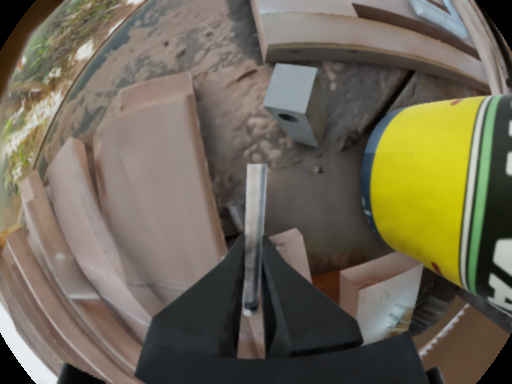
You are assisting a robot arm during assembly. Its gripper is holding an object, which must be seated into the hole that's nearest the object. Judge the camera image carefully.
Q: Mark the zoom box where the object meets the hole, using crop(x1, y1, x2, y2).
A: crop(190, 80, 340, 230)
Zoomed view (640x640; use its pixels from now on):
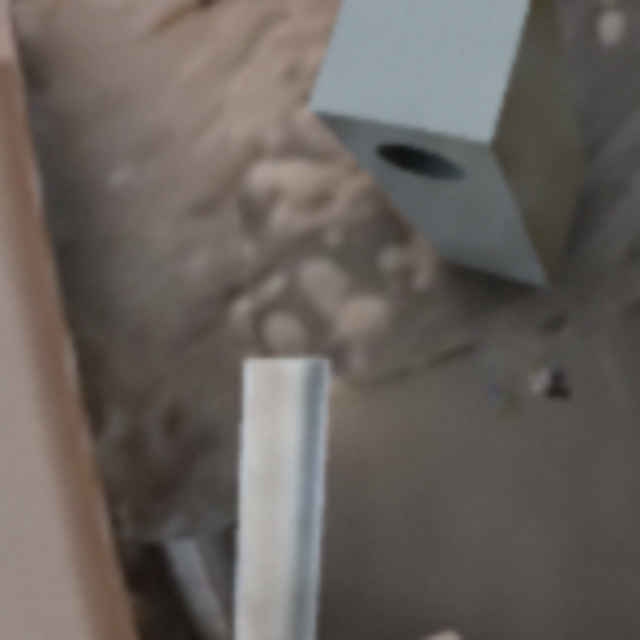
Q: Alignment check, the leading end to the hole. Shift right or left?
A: right
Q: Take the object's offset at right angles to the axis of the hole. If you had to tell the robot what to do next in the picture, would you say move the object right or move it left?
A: I'd say move it right.
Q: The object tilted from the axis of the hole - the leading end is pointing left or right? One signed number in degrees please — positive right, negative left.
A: -15
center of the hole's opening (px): (421, 162)
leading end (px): (287, 355)
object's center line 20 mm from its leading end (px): (281, 515)
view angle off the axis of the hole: 74 deg
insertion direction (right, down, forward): [0.29, -0.95, -0.12]
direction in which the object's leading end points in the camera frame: [0.04, -0.99, -0.11]
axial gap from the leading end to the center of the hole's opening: 28.7 mm
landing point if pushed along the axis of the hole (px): (354, 141)
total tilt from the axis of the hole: 15 deg
